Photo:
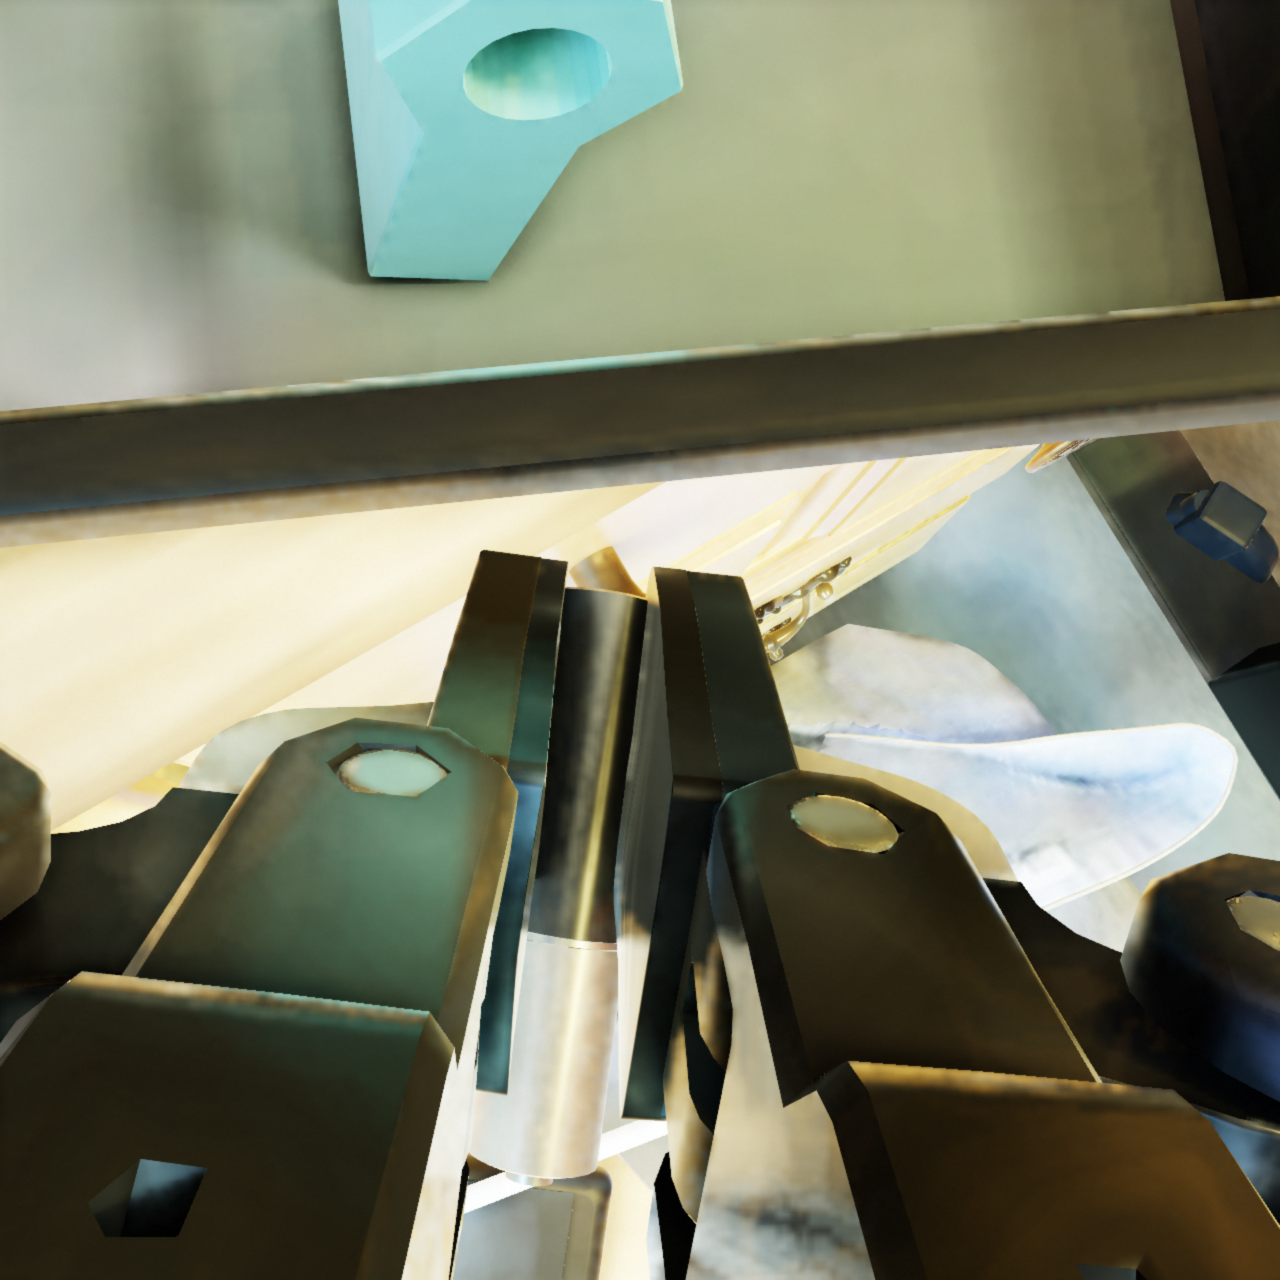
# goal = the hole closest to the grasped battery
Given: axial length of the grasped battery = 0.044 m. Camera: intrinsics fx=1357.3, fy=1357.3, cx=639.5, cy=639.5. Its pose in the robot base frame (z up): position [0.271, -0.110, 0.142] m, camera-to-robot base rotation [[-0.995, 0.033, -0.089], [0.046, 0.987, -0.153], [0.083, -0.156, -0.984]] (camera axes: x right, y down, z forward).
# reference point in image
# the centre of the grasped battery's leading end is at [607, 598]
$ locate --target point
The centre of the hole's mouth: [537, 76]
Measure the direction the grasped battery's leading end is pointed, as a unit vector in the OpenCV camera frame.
[0.13, -0.98, 0.12]

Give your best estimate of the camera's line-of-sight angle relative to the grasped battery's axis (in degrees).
81

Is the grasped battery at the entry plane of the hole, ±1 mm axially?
no

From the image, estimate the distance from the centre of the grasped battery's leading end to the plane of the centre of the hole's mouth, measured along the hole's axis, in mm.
42.0

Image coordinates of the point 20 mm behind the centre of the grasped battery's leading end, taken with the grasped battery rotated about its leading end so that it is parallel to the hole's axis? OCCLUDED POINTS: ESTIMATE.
[641, 853]

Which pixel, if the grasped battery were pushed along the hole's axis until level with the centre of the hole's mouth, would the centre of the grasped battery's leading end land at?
[541, 102]

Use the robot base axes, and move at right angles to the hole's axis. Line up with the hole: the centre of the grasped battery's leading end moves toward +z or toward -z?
+z

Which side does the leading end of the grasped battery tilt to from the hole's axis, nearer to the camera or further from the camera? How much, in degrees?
1° nearer

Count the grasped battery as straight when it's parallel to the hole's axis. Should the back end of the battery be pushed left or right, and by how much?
Right, 15°

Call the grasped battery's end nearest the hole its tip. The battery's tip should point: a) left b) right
a

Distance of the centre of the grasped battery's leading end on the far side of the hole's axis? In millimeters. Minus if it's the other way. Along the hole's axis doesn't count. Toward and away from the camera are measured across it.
+3.9

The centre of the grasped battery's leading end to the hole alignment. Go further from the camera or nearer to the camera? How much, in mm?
3.9 mm nearer

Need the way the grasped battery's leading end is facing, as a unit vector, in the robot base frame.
[-0.17, -0.98, 0.04]

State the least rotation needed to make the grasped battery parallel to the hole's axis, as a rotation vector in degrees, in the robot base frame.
[3, 0, 15]
